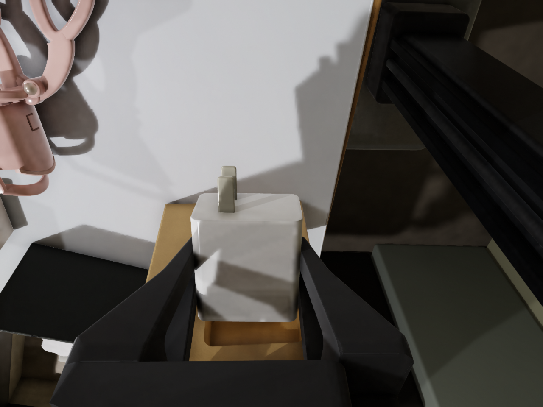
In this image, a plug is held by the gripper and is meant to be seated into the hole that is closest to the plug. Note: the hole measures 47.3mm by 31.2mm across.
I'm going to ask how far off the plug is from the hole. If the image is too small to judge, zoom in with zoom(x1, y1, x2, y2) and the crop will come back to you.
zoom(110, 87, 430, 407)
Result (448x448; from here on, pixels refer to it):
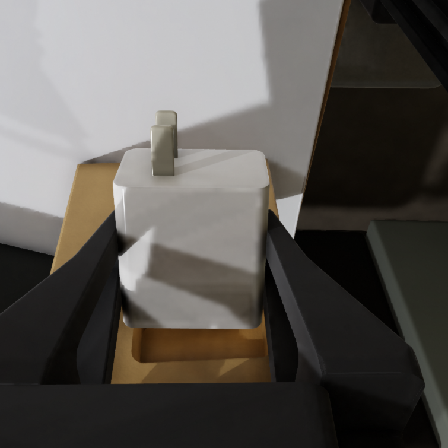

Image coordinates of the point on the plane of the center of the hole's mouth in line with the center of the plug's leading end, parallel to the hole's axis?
(195, 325)

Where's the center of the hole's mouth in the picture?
(201, 319)

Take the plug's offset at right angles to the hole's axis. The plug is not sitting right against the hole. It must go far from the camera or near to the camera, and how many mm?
Far from the camera, by 2.0 mm.

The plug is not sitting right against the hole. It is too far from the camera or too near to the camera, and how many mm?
Too near to the camera, by 2.0 mm.

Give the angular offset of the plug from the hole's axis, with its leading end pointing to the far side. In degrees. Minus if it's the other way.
-14

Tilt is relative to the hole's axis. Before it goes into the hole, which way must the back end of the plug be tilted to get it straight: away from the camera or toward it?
The back end must be tilted 14° toward the camera.

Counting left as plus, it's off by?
2.3 mm

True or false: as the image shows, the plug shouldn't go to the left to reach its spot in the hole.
True

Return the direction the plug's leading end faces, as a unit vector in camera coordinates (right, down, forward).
[-0.02, 0.91, 0.41]

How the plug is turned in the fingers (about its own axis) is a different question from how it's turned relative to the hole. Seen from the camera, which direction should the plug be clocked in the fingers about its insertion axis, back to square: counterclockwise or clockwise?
counterclockwise

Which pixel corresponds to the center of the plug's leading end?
(194, 301)

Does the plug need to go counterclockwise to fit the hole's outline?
Yes

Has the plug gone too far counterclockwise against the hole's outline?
No

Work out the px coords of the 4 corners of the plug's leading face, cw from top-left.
(134, 275), (257, 276), (263, 330), (121, 329)

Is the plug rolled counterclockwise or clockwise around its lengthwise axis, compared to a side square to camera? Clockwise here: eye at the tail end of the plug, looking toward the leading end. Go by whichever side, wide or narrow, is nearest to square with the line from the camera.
Clockwise

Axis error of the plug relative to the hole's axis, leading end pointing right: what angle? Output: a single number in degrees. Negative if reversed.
-1

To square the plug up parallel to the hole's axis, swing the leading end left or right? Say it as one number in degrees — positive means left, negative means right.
-1

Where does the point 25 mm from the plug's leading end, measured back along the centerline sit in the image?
(193, 236)

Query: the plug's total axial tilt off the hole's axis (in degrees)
14°
